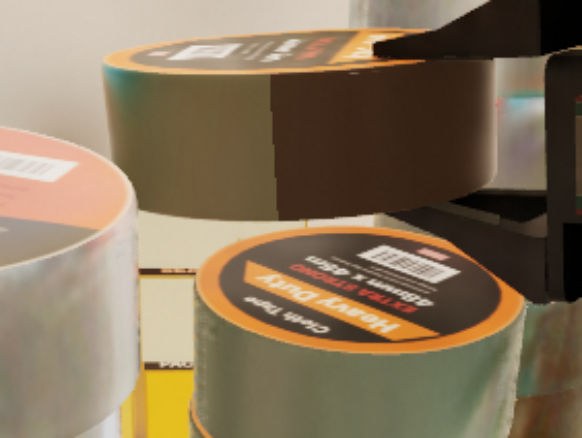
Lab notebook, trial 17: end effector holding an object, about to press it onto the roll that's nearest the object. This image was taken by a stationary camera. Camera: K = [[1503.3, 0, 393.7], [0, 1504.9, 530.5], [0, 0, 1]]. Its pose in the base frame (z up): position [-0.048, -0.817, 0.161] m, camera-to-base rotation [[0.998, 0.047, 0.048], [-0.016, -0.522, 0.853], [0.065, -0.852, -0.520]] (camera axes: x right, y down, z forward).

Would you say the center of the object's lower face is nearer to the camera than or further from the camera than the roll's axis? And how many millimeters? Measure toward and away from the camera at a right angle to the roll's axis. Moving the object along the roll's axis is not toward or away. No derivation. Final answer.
Nearer, 17.1 mm
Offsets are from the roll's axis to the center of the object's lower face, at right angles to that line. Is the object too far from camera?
No
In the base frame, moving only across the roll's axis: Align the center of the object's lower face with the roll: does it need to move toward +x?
Yes
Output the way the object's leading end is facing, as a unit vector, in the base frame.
[0.10, -0.13, -0.99]
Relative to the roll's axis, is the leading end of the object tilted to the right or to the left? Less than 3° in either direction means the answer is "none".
Right
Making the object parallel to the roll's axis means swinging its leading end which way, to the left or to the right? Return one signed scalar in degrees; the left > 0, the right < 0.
6
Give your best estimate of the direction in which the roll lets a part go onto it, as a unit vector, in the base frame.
[0.00, 0.00, -1.00]
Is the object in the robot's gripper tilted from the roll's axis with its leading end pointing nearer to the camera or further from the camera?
Nearer
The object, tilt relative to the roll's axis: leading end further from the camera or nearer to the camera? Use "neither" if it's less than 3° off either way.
Nearer
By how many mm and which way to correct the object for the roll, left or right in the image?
21.5 mm right
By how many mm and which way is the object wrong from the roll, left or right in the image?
21.5 mm left
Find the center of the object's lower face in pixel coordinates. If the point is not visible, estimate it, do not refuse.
[306, 182]
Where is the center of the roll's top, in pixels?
[360, 283]
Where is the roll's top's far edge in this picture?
[361, 225]
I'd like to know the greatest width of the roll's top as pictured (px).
331 px
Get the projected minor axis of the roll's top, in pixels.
126 px
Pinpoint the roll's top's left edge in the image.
[194, 274]
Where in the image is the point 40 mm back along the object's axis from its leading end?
[299, 63]
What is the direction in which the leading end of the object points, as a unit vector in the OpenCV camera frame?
[0.04, 0.91, 0.40]
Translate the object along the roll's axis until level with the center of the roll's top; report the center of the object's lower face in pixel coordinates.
[302, 297]
